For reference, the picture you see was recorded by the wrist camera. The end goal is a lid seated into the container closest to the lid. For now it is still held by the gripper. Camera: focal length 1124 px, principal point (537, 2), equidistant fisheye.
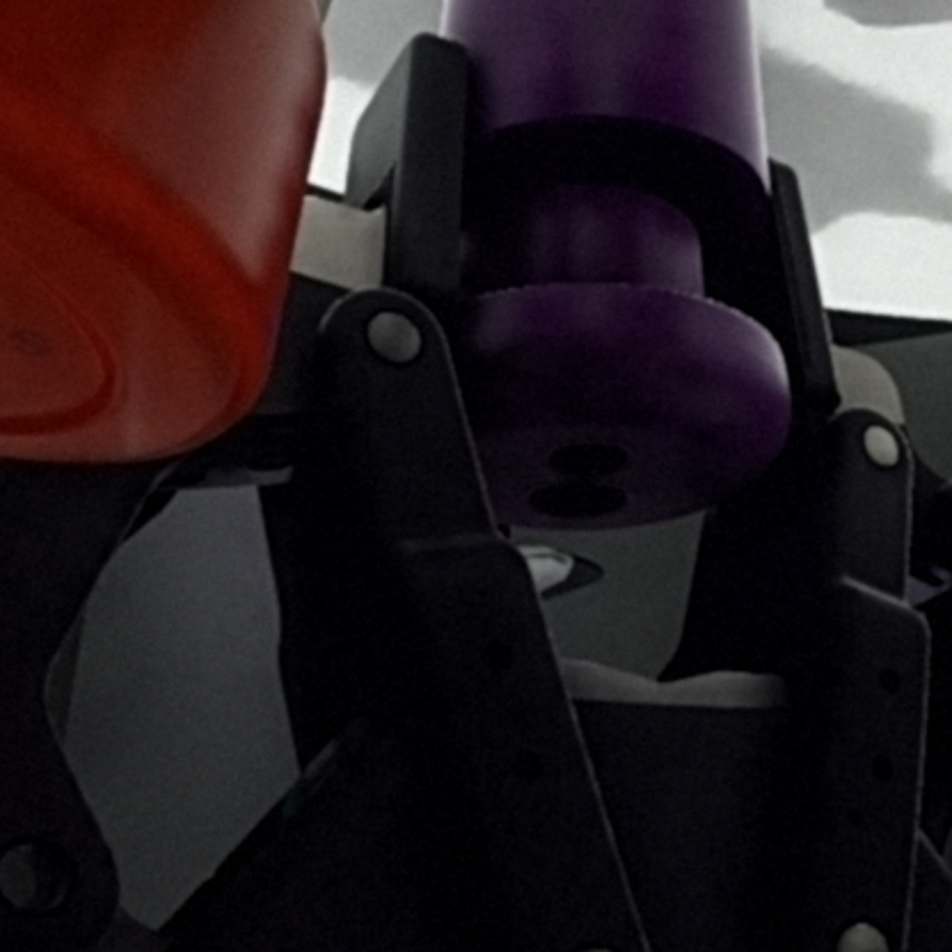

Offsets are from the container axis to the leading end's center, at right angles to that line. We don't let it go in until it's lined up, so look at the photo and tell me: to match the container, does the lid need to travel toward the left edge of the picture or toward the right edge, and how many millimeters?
Toward the right edge, 1.7 mm

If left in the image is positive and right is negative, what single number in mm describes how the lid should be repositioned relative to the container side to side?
-1.7 mm

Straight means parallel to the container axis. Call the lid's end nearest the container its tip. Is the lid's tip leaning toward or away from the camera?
It's leaning away from the camera.

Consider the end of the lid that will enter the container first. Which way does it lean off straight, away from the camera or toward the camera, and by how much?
Away from the camera, 3°

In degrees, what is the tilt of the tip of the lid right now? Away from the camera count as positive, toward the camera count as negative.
+3°

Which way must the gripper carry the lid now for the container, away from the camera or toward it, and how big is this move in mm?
Toward the camera, 2.3 mm.

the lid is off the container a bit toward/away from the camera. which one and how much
away, 2.3 mm

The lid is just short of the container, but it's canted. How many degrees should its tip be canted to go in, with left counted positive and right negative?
-2°

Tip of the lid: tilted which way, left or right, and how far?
2° to the left

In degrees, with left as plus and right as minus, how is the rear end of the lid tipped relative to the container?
-2°
